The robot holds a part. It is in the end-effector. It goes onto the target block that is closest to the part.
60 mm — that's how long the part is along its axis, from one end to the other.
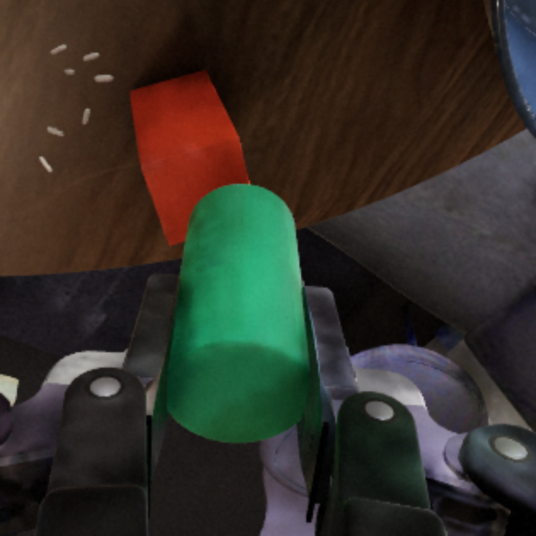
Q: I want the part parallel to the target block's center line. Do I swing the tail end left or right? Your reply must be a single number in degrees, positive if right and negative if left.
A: 11
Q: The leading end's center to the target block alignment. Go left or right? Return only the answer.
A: Left
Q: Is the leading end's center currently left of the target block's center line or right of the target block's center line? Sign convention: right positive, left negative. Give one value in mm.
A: 7
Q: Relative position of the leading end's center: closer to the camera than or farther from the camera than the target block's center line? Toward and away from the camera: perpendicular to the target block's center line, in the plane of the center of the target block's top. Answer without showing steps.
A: Farther
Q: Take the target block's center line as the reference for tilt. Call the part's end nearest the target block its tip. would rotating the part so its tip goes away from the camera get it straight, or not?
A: no
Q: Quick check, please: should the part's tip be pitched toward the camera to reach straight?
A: Yes
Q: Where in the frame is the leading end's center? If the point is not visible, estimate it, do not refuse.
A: (241, 230)
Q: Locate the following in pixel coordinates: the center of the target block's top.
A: (202, 194)
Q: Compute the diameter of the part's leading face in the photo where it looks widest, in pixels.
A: 107 px
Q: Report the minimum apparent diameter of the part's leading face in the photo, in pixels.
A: 90 px
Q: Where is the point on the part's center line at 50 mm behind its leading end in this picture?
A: (238, 357)
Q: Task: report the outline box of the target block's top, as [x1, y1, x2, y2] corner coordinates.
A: [138, 135, 258, 247]
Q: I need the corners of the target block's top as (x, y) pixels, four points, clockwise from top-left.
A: (138, 164), (239, 135), (258, 221), (168, 247)
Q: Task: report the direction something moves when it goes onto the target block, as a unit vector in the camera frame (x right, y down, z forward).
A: [-0.21, -0.60, 0.78]
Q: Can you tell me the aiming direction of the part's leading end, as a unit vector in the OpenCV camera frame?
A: [0.00, -0.60, 0.80]
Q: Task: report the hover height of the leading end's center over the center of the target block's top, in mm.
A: 19 mm
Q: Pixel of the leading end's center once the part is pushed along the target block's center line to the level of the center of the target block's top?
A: (229, 197)
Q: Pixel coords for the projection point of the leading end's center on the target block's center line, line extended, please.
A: (212, 226)
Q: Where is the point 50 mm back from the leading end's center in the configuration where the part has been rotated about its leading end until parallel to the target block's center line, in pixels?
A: (289, 356)
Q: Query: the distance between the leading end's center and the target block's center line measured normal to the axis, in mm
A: 8 mm
